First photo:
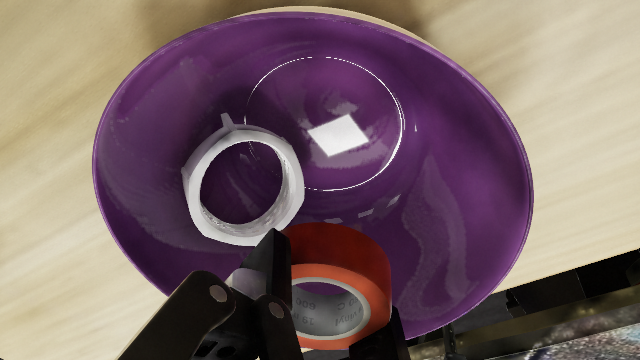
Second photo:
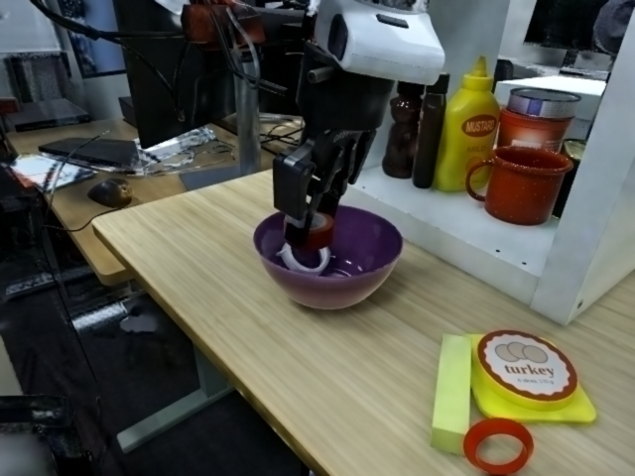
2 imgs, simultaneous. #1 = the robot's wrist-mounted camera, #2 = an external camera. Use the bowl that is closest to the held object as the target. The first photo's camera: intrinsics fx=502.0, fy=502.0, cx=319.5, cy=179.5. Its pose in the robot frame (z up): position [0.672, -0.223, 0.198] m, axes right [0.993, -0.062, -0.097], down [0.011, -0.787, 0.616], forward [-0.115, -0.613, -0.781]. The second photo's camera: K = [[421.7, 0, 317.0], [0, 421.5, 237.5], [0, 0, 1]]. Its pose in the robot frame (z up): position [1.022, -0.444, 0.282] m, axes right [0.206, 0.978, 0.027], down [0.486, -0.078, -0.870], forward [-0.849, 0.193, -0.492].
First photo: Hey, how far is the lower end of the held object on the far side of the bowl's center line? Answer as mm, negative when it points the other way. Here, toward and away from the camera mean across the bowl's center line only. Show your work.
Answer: The first photo: leading end at (323, 268), bowl at (306, 225)
The second photo: leading end at (309, 237), bowl at (328, 235)
Let g be the gap along the axis, d the offset away from the first photo's camera, and s the offset to the right in the first photo
s ≈ 8.7 mm
In the first photo it looks 15.2 mm out along the axis: 0.69 g + 0.72 d - 0.02 s = 15.2
In the second photo it looks -19.1 mm across the axis (right is positive): -1.0 d + 0.08 s = -19.1
Solving: g = 1.6 mm, d = 19.8 mm
So: 19.8
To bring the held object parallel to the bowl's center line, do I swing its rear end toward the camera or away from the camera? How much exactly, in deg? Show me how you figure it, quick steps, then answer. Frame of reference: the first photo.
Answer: If it were straight, the held object would be seen about 49° from end-on
It's seen about 50° from end-on
Its rear end leans 50 - 49 = 1° away from the camera, so its leading end points toward the camera
So: Toward, 1°
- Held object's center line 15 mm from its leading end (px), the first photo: (320, 300)
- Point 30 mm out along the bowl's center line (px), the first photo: (295, 290)
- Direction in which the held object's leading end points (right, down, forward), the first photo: [0.09, -0.63, 0.77]
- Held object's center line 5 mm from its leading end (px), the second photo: (309, 233)
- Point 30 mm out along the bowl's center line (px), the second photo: (329, 209)
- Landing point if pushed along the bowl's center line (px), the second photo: (309, 239)
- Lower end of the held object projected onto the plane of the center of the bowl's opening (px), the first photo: (323, 265)
